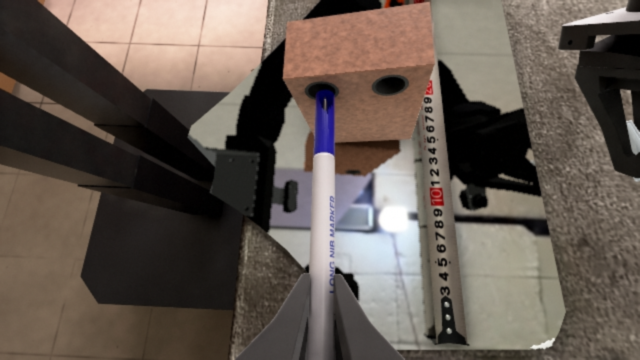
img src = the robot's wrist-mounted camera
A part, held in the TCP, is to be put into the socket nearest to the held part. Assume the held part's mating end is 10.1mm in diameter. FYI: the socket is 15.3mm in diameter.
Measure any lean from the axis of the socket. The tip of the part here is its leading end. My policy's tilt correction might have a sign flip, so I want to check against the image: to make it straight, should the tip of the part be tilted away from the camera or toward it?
The tip should be tilted toward the camera.

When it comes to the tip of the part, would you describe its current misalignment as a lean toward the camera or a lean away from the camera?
Away

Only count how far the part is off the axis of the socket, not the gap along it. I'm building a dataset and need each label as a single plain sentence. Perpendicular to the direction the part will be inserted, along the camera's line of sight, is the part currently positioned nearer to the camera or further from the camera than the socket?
It is positioned nearer to the camera.

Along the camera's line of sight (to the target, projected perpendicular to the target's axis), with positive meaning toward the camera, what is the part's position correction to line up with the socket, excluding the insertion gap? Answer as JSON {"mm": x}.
{"mm": -2.1}

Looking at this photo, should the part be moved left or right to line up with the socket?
It should be moved left.

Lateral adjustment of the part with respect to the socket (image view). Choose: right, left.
Left
